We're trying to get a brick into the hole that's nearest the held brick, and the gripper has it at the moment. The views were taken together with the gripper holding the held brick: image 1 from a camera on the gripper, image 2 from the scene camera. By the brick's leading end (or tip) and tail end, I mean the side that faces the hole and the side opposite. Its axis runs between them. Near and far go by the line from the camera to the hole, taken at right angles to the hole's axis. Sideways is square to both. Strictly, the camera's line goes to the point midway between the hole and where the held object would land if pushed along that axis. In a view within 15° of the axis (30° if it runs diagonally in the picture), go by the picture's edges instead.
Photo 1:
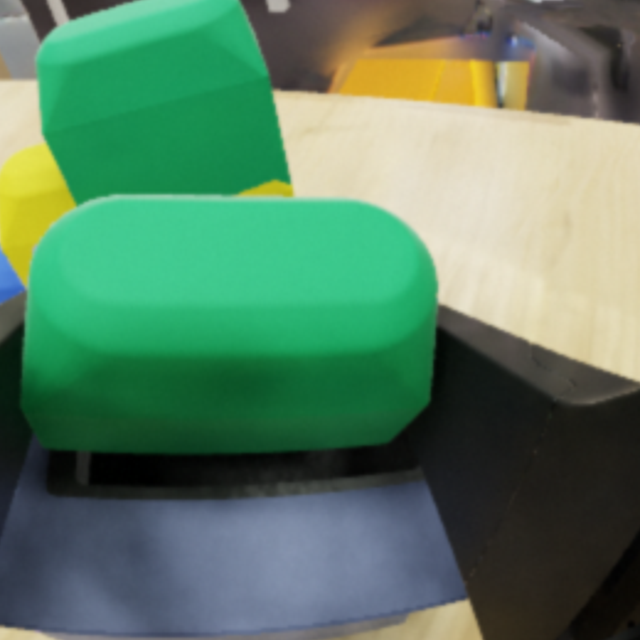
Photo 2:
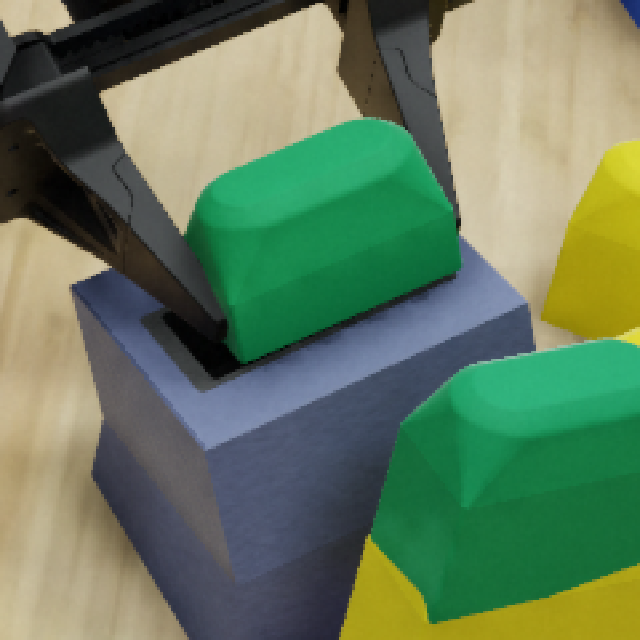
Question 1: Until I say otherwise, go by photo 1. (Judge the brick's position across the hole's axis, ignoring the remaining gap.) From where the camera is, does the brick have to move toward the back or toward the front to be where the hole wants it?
front

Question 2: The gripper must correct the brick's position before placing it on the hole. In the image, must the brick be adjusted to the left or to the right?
To the right
